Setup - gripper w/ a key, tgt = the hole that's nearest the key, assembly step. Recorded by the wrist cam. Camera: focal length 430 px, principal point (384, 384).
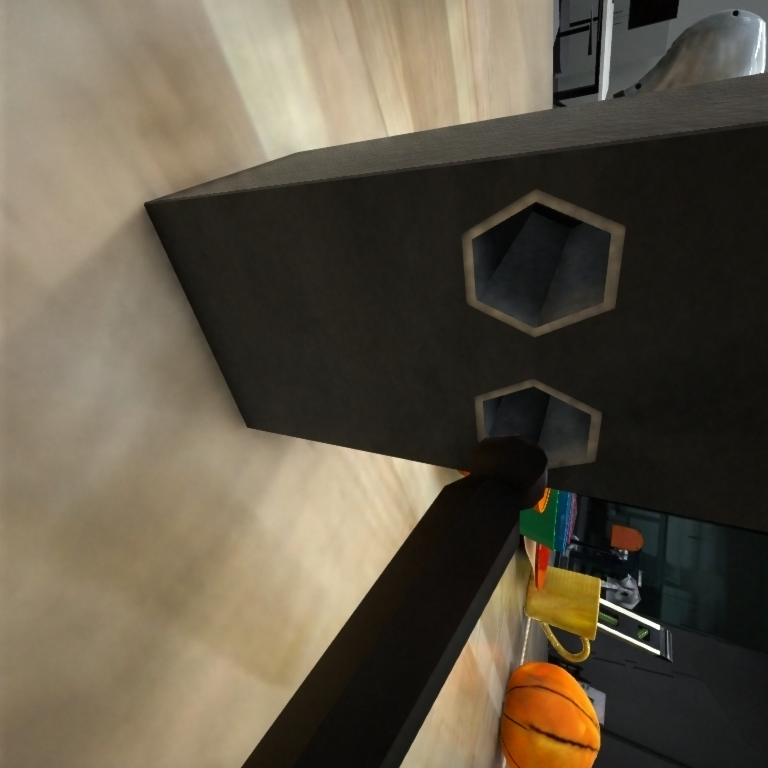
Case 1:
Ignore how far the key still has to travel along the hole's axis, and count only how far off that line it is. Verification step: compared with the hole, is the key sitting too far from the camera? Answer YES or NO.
NO

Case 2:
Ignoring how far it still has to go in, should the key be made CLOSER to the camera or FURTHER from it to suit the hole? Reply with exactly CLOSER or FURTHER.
FURTHER

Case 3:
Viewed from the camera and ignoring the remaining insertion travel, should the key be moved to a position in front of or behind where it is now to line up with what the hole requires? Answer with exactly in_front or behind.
behind

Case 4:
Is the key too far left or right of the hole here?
left

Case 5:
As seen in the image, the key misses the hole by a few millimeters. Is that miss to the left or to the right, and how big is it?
To the left, 0.8 mm

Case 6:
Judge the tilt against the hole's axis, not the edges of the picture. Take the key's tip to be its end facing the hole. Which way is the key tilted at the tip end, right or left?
Right

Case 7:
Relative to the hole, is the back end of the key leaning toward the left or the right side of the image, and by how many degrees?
Toward the left side, 12.1 degrees

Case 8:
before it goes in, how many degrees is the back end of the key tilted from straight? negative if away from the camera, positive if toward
-5.7°
